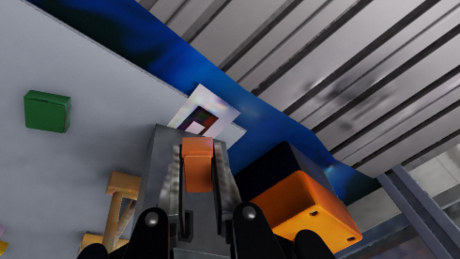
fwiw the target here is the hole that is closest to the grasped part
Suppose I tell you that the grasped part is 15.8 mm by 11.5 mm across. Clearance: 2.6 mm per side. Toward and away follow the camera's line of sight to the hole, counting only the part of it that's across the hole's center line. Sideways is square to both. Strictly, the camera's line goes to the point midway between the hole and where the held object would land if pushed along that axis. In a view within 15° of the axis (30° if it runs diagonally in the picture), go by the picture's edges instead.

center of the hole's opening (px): (174, 222)
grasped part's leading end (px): (198, 184)
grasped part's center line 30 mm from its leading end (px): (197, 148)
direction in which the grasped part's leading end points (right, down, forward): [0.02, 0.85, 0.53]
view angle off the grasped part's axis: 34°
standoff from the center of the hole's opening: 36.9 mm
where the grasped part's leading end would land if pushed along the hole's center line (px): (177, 221)

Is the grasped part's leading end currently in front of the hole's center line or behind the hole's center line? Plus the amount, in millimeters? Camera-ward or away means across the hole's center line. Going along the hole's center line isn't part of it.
behind, 2.2 mm

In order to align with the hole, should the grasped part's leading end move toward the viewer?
yes

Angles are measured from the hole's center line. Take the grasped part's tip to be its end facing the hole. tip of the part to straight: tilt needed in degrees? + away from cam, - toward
-13°

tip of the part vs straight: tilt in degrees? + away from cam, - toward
+13°

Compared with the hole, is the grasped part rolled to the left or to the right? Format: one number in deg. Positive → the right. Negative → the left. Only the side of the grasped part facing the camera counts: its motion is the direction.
-1

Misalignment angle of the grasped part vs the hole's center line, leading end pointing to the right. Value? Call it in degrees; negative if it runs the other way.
19

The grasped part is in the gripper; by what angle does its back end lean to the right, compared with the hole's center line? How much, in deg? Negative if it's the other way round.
-19

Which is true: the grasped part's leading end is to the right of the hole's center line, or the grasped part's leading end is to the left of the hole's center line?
right

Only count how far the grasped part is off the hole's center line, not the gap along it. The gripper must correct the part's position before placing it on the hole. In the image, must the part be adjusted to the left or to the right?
To the left
